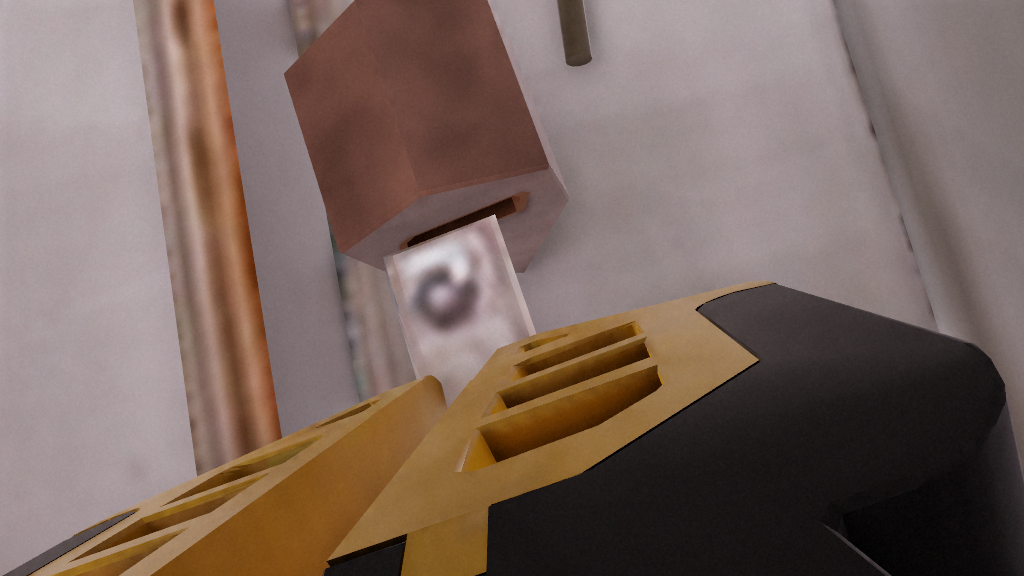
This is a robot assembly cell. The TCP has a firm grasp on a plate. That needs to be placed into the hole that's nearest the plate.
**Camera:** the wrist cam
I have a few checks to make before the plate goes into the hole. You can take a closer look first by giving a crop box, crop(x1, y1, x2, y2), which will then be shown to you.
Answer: crop(150, 50, 520, 420)
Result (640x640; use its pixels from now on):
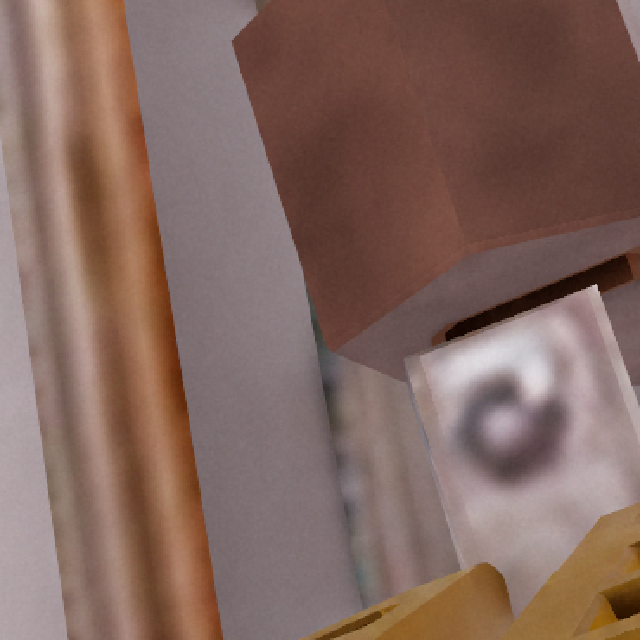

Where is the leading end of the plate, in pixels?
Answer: (494, 328)

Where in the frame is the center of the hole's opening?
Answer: (538, 304)

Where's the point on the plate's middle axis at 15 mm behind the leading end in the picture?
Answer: (557, 524)

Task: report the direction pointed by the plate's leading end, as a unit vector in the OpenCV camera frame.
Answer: [-0.31, -0.91, 0.27]

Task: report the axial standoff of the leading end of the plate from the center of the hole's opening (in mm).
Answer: 3.9 mm

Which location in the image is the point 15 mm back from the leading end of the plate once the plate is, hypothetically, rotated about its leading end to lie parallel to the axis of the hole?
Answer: (561, 525)

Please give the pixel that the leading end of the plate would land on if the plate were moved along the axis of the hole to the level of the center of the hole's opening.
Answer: (477, 279)

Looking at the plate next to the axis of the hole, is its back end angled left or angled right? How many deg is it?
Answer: left, 1°

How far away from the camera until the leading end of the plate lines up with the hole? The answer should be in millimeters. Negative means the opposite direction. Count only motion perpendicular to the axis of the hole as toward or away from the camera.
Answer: 10.7

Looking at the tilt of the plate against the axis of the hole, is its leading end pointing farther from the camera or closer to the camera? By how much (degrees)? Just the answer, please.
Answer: farther, 4°

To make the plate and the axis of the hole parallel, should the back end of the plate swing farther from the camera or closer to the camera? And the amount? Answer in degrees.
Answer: farther, 4°

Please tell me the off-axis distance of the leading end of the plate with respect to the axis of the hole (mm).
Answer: 11.4 mm

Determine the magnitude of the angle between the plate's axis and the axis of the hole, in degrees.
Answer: 4°
